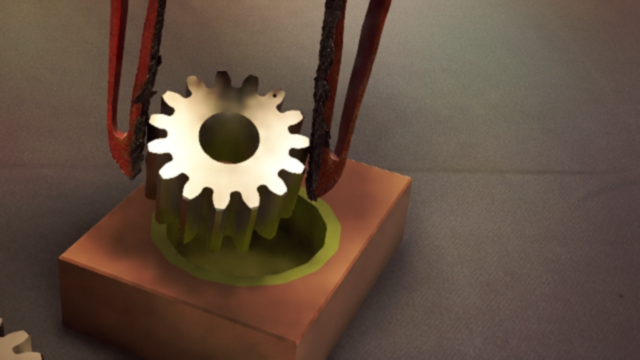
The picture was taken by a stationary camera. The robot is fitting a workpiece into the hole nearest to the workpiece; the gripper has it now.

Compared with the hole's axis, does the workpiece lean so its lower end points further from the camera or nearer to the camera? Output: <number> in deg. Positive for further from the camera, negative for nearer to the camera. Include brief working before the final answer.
If it were straight, the workpiece would be seen about 56° from end-on
It's seen about 29° from end-on
Its top leans 56 - 29 = 27° nearer to the camera, so its lower end points further from the camera
Answer: 27

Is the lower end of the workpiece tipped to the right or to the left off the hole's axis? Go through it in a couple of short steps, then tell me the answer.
Lower end at [221, 184]
20 mm back along its center line: [227, 147]
If it were straight, that would be at [223, 122]
The difference has a component of 5.3 px to the right
At about 3.82 px/mm, that's 5.3 / 3.82 = 1.4 mm
Its top leans asin(1.4 / 20) = 4° that way, so its lower end points to the left
Answer: left

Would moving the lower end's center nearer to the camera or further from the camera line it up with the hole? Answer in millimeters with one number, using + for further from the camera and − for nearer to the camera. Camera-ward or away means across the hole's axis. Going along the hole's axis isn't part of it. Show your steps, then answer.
Lower end at [221, 184], hole at [246, 225]
Gap along the axis ≈ 12.4 mm
Pushed straight in, it lands at [219, 221]
Its miss has a component of 3.4 px further from the camera
Scale that way ≈ 2.07 px/mm
Offset = 3.4 / 2.07 = 1.6 mm
Answer: -1.6

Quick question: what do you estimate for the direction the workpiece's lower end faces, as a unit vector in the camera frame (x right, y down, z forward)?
[-0.17, 0.48, 0.86]

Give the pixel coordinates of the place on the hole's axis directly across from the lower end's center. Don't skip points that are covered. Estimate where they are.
[248, 189]
